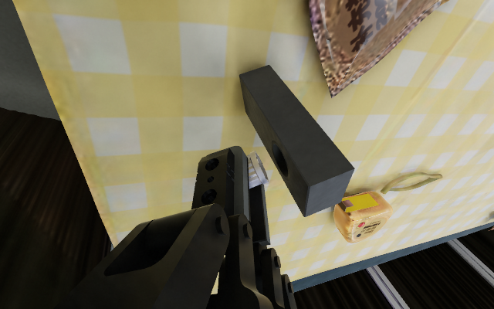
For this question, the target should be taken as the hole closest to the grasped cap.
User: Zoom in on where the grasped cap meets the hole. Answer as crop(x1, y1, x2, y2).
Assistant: crop(220, 100, 320, 200)
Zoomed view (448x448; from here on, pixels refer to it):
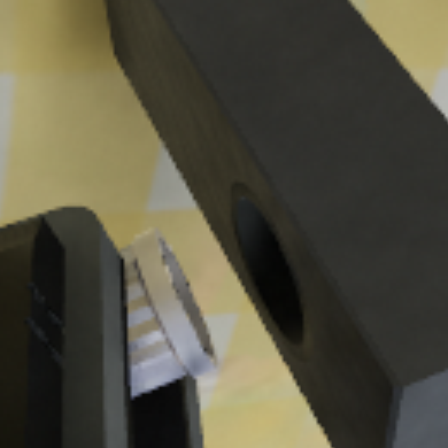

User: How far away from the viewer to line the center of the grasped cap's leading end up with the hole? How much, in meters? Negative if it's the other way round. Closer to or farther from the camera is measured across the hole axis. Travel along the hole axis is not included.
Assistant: 0.002

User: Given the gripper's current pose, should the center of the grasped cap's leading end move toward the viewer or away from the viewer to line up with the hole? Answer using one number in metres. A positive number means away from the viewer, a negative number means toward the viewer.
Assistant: 0.002

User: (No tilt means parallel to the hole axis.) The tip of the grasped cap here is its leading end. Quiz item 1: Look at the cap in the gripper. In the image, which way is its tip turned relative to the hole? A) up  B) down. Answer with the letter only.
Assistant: A

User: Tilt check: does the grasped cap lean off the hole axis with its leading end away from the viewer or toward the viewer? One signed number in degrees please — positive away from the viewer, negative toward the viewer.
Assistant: -15

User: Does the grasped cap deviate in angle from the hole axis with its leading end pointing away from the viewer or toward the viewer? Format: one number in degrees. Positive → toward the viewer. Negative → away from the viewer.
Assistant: 15

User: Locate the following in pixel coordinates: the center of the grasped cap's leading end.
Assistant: (186, 297)

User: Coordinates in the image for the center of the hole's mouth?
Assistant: (269, 271)

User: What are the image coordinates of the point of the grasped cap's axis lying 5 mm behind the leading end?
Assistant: (146, 315)

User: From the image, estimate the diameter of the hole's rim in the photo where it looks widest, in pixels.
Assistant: 159 px

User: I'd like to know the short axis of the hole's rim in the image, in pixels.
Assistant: 38 px

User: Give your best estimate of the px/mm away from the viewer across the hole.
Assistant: 2.1

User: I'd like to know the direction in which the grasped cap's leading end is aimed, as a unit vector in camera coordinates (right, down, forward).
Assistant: [0.90, -0.41, -0.14]

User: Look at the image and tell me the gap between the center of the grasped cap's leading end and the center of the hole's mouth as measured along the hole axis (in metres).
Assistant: 0.010 m

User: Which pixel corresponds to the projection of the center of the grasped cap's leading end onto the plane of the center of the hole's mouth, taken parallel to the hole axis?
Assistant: (270, 265)

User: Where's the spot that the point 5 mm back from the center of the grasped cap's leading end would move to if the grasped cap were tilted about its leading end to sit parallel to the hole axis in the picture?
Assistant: (145, 313)

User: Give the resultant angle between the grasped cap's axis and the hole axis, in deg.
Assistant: 15°
